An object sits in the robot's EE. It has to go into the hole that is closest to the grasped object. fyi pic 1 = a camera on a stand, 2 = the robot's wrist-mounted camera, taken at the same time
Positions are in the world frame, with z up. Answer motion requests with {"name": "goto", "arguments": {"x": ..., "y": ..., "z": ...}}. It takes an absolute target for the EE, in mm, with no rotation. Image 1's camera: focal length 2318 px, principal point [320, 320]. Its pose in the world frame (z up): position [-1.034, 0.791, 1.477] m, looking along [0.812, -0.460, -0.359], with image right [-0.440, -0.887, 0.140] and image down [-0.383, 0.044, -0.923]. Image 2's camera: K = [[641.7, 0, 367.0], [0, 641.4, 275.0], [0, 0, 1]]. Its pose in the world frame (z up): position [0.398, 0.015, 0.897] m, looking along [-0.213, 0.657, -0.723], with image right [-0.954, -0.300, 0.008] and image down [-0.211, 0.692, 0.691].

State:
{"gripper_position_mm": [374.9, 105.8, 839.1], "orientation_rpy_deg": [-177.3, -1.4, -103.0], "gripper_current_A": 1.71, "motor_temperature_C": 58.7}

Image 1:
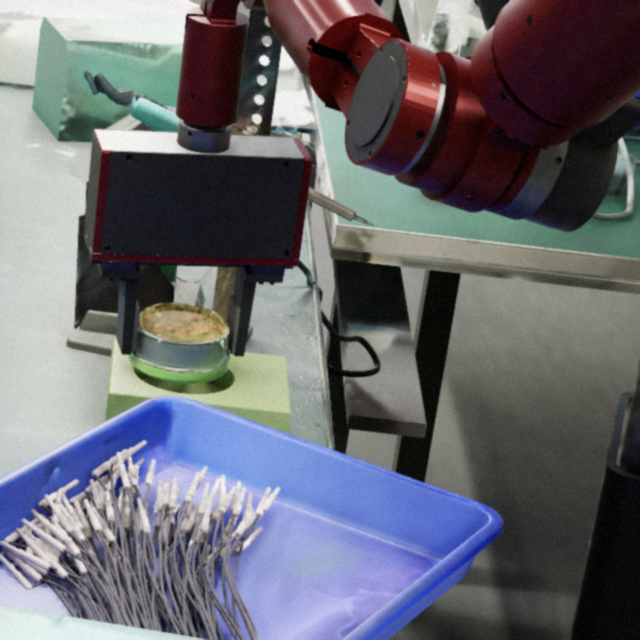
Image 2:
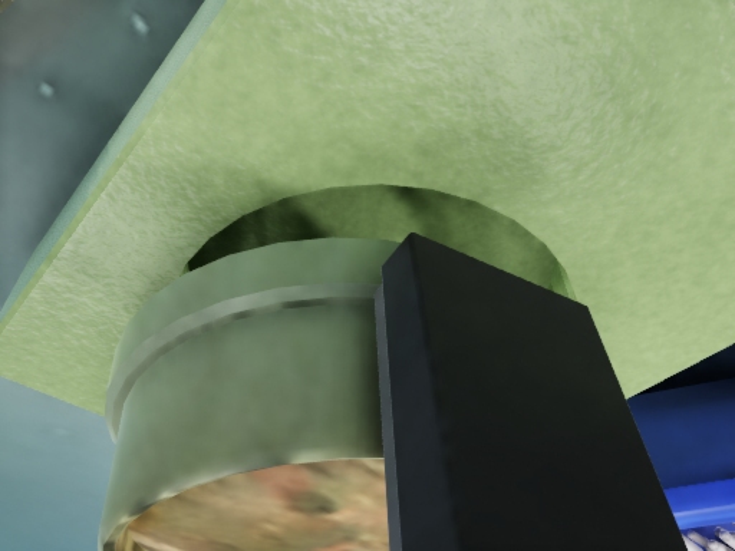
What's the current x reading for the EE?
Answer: 374.9 mm
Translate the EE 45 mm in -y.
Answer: {"name": "goto", "arguments": {"x": 374.9, "y": 60.8, "z": 839.1}}
